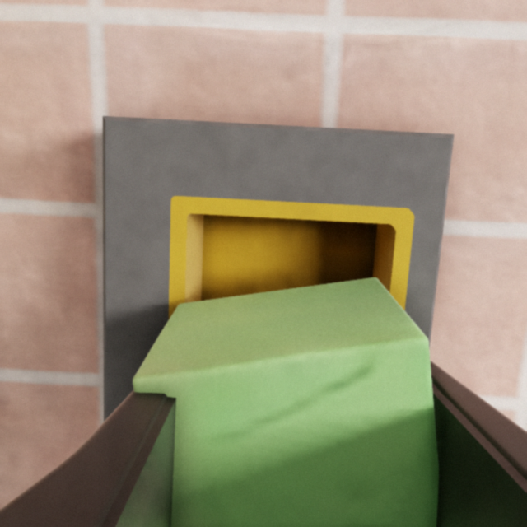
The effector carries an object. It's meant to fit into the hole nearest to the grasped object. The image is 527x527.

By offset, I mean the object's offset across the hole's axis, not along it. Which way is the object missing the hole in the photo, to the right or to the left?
It's missing it to the right.
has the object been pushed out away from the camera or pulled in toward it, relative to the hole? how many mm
pushed out away from the camera, 10.9 mm
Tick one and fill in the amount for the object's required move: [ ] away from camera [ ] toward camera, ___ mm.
Toward camera, 10.9 mm
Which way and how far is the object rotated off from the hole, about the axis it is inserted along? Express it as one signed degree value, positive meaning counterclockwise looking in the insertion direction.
+11°
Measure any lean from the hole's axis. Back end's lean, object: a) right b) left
a
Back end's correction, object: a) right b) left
b
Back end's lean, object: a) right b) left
a
